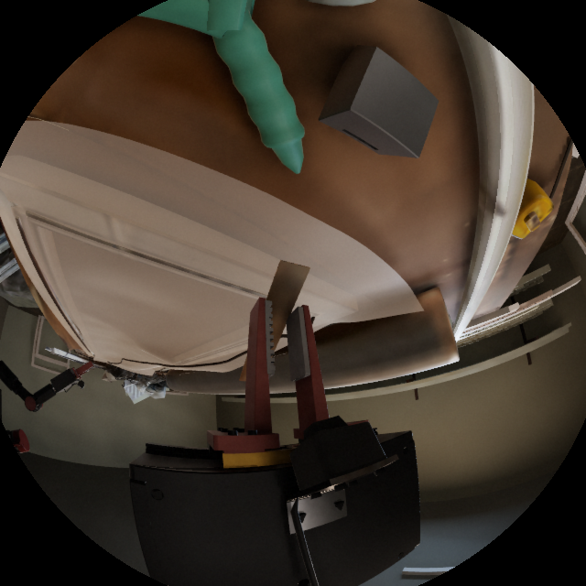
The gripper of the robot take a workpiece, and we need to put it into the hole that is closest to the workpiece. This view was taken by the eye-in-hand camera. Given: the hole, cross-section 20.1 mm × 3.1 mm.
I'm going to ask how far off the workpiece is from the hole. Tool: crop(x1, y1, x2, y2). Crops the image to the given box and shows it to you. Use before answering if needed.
crop(180, 70, 520, 410)
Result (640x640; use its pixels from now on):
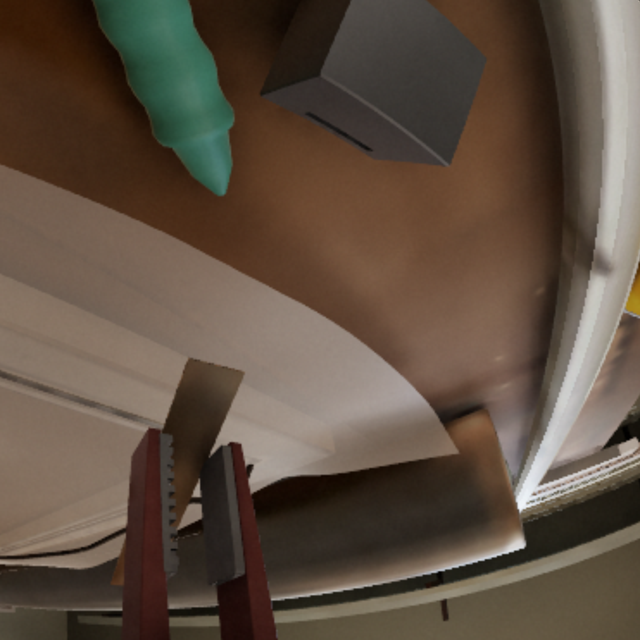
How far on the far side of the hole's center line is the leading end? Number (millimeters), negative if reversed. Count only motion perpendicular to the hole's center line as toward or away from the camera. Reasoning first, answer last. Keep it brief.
Leading end at [217, 365], hole at [340, 131]
Gap along the axis ≈ 72.2 mm
Pushed straight in, it lands at [311, 130]
Its miss has a component of 9.8 px further from the camera
Scale that way ≈ 1.04 px/mm
Offset = 9.8 / 1.04 = 9.4 mm
Answer: +9.4
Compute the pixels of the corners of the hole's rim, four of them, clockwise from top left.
[303, 113], [309, 112], [373, 150], [366, 150]
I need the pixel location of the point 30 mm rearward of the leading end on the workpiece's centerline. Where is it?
[184, 448]
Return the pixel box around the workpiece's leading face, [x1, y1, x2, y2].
[188, 357, 245, 373]
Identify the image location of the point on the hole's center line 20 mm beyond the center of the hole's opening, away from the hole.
[311, 201]
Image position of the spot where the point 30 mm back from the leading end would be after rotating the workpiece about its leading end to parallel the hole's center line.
[185, 447]
